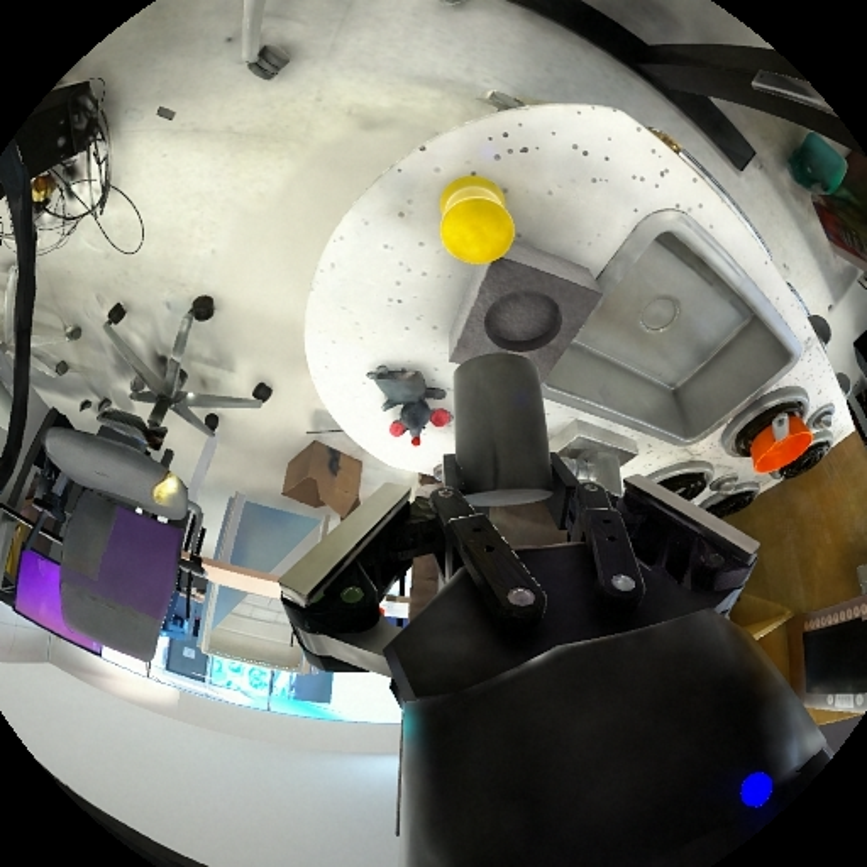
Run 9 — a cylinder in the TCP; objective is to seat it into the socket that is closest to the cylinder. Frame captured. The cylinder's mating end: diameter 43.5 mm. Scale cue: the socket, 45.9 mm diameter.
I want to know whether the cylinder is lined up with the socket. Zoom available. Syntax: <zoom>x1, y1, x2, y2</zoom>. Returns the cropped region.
<zoom>320, 230, 620, 530</zoom>
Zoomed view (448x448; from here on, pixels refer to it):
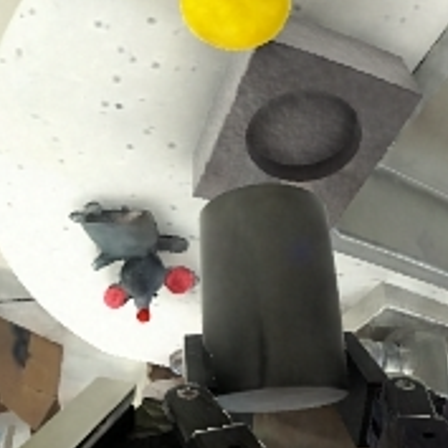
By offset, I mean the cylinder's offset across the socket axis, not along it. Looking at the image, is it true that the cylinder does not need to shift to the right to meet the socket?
No
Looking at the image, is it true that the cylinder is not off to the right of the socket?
Yes
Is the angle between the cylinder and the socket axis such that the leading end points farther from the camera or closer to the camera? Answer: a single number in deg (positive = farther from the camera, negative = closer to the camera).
-14
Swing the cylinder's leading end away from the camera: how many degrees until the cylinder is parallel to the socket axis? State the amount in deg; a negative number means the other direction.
14
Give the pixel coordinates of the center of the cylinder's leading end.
x=262, y=217
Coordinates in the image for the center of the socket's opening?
x=304, y=138
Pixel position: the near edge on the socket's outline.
x=297, y=90
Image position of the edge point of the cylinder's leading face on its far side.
x=269, y=244
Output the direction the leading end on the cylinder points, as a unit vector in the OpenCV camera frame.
[-0.01, -0.94, 0.35]
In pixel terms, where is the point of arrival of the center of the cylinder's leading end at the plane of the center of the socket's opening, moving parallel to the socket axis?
x=254, y=143
